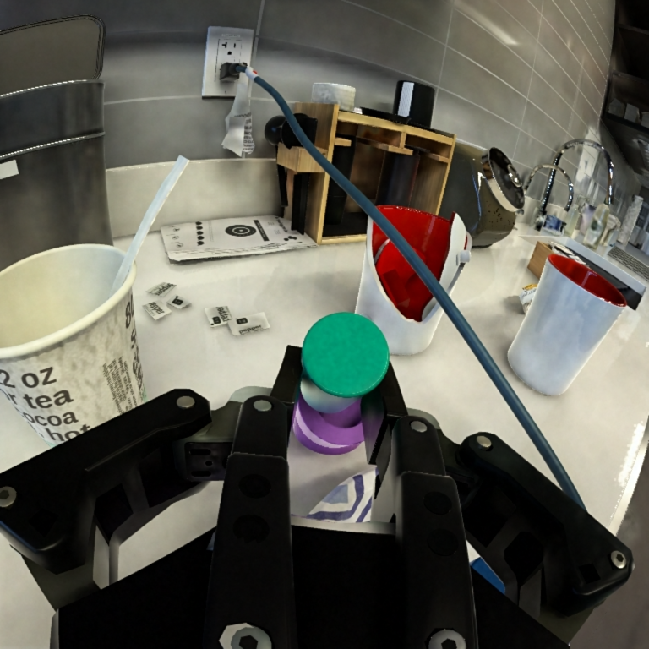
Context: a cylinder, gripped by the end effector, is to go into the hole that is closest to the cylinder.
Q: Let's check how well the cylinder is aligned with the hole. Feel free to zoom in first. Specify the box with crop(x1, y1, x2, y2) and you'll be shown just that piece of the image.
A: crop(240, 290, 420, 470)
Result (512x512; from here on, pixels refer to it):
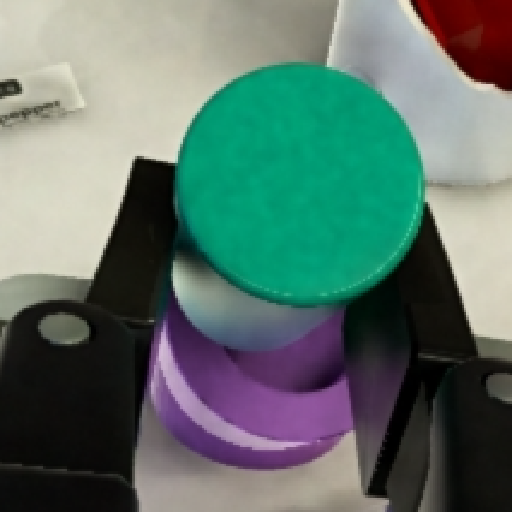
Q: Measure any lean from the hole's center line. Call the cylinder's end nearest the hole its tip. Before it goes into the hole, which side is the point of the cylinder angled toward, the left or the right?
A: It's angled toward the right.
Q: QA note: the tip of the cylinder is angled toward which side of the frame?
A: Right
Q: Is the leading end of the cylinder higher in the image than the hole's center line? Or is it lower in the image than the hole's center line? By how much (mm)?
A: 6.1 mm higher
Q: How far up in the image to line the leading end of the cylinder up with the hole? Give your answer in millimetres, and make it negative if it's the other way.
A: -6.1
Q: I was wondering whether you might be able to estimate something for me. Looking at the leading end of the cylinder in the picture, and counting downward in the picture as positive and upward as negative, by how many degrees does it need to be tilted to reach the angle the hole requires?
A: +3°
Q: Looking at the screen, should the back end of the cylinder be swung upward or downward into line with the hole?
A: upward
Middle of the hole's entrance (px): (297, 309)
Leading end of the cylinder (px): (253, 271)
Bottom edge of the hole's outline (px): (299, 393)
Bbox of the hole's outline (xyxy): [213, 229, 378, 392]
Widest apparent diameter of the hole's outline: 167 px
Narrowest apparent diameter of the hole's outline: 161 px
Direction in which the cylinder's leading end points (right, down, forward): [-0.08, 0.35, 0.94]
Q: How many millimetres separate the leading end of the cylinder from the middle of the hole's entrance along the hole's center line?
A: Unclear from nearly end-on: about 0 to 13 mm. A look from the side would help.
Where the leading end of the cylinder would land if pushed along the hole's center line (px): (251, 275)
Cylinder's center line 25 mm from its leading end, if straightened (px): (275, 233)
